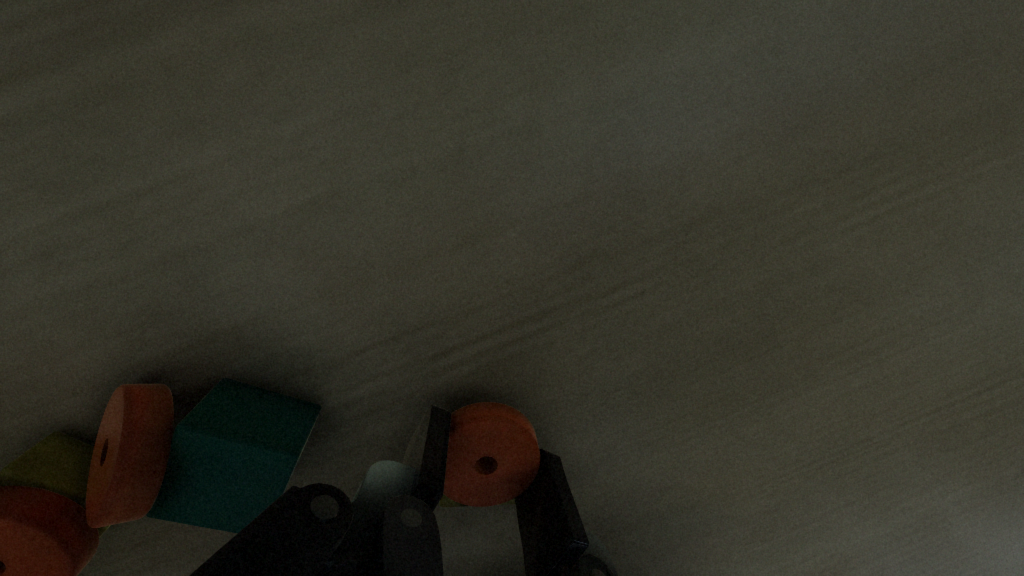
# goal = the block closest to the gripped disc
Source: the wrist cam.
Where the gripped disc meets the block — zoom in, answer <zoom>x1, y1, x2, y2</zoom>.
<zoom>370, 340, 590, 560</zoom>
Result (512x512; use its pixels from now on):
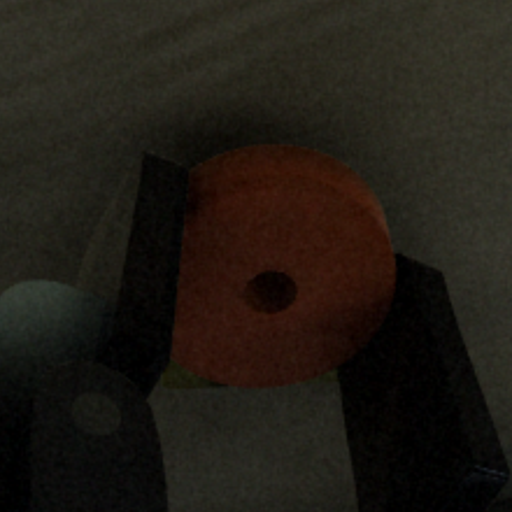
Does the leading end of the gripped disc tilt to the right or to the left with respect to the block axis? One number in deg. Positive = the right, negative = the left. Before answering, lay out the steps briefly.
Leading end at (267, 242)
10 mm back along its center line: (269, 292)
If it were straight, that would be at (275, 291)
The difference has a component of 5.3 px to the left
At about 7.1 px/mm, that's 5.3 / 7.1 = 0.7 mm
Its tail end leans asin(0.7 / 10) = 4° that way, so its leading end points to the right
=> 4
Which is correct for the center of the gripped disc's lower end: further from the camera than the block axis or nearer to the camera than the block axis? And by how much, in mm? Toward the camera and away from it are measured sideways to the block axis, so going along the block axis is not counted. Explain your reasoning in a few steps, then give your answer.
Leading end at (267, 242), block at (268, 316)
Gap along the axis ≈ 1.4 mm
Pushed straight on, it lands at (266, 236)
Its miss has a component of 78.5 px nearer to the camera
Scale that way ≈ 5.05 px/mm
Offset = 78.5 / 5.05 = 15.5 mm
=> Nearer, 15.5 mm
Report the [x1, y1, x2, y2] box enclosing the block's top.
[160, 236, 378, 393]
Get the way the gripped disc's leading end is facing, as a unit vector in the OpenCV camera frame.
[-0.10, -0.33, 0.94]
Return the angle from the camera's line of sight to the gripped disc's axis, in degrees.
41 degrees
